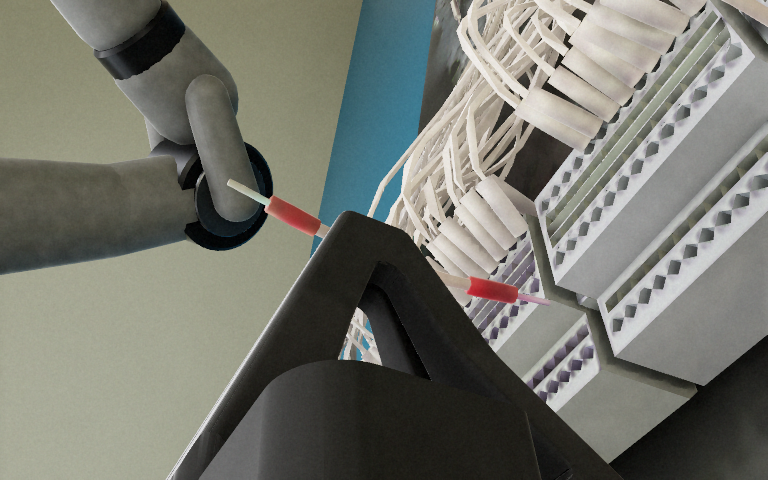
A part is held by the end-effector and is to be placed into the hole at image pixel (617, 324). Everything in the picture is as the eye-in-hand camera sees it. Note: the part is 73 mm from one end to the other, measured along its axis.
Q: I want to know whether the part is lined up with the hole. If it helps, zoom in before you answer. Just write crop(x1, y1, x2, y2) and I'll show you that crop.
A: crop(350, 110, 680, 440)
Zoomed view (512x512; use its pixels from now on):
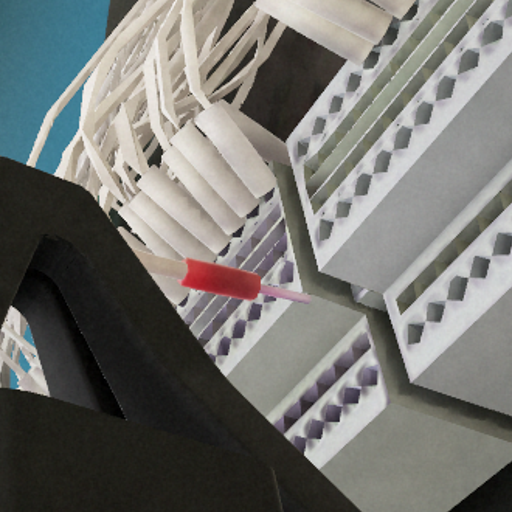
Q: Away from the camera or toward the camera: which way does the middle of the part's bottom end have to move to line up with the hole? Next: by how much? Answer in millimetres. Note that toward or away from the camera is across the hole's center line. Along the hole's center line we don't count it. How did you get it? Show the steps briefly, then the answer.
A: Leading end at (309, 300), hole at (414, 333)
Gap along the axis ≈ 22.4 mm
Pushed straight in, it lands at (439, 345)
Its miss has a component of 27.6 px toward the camera
Scale that way ≈ 4.17 px/mm
Offset = 27.6 / 4.17 = 6.6 mm
So: away, 6.6 mm
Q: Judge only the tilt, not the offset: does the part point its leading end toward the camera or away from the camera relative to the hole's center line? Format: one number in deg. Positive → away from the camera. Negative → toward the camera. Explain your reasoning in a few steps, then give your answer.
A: Leading end at (309, 300)
30 mm back along its center line: (125, 232)
If it were straight, that would be at (117, 234)
The difference has a component of 6.2 px toward the camera
At about 2.61 px/mm, that's 6.2 / 2.61 = 2.4 mm
Its back end leans asin(2.4 / 30) = 5° that way, so its leading end points away from the camera
So: 5
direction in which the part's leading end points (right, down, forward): [0.88, 0.33, 0.35]
